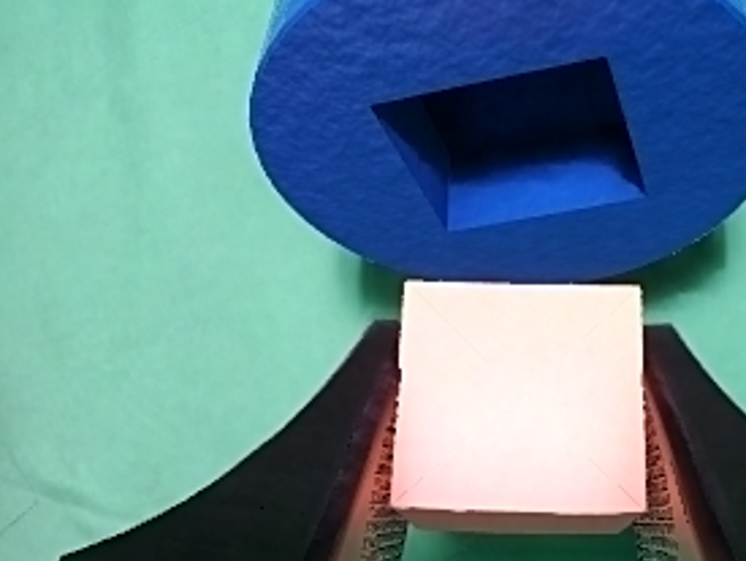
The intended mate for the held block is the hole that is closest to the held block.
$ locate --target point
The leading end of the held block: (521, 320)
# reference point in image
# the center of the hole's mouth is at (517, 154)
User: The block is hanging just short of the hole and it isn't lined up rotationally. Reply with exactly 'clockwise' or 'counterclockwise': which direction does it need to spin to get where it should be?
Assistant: counterclockwise
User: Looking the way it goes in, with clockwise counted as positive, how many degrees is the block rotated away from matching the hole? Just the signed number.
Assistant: +16.3
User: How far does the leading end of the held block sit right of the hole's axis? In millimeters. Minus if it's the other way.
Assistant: 0.3
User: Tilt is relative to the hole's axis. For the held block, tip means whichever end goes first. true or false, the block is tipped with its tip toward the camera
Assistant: true
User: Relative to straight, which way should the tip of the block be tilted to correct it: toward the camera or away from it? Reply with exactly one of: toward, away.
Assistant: away
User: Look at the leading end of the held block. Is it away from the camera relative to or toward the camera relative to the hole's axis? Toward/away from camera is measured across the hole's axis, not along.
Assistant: Away
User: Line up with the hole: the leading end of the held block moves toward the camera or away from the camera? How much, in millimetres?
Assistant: Toward, 3.3 mm
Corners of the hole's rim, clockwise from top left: (369, 105), (606, 56), (647, 196), (447, 231)
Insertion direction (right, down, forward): [-0.03, -0.75, 0.66]
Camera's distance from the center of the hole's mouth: 14.1 cm
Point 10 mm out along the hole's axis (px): (518, 205)
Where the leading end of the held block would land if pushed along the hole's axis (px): (519, 166)
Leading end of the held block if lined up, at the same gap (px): (519, 309)
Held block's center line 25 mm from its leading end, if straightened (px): (525, 485)
